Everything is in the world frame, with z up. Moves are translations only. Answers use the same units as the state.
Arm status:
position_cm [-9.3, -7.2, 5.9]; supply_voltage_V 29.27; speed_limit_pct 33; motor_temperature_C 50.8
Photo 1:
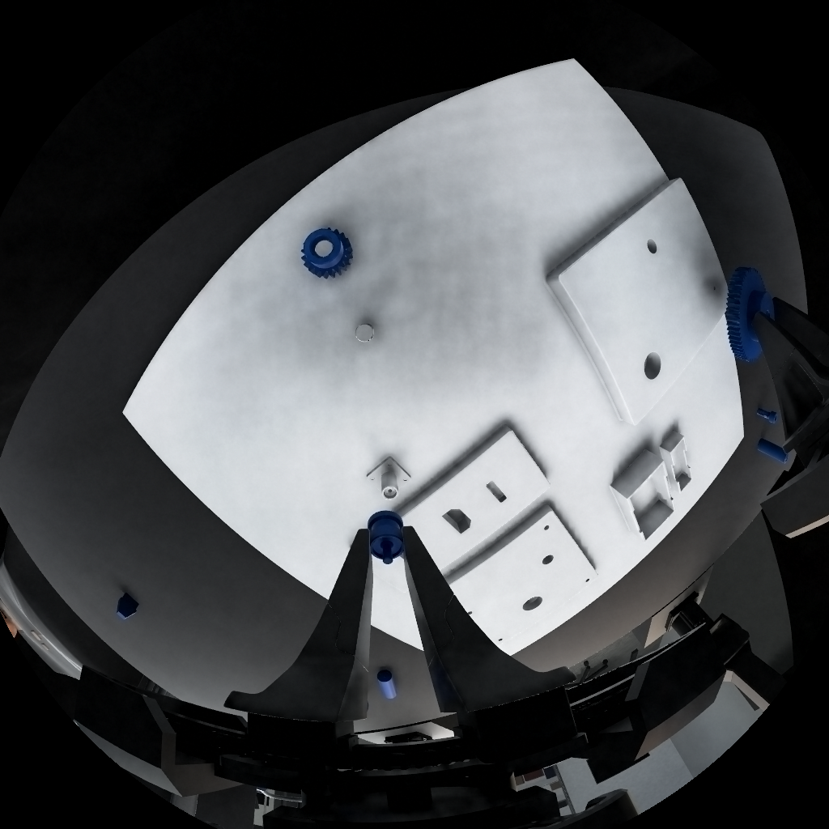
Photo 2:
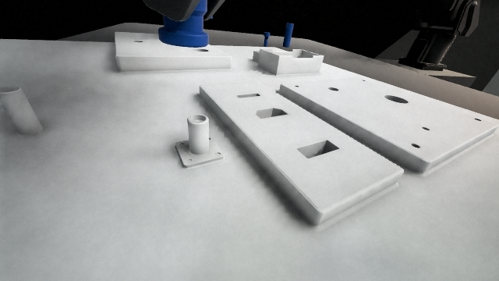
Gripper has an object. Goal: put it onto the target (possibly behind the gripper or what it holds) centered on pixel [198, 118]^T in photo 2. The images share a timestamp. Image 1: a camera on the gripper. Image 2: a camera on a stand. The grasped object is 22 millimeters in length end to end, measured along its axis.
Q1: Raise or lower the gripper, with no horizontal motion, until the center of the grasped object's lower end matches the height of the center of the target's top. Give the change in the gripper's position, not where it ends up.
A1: [0.0, 0.0, -2.7]
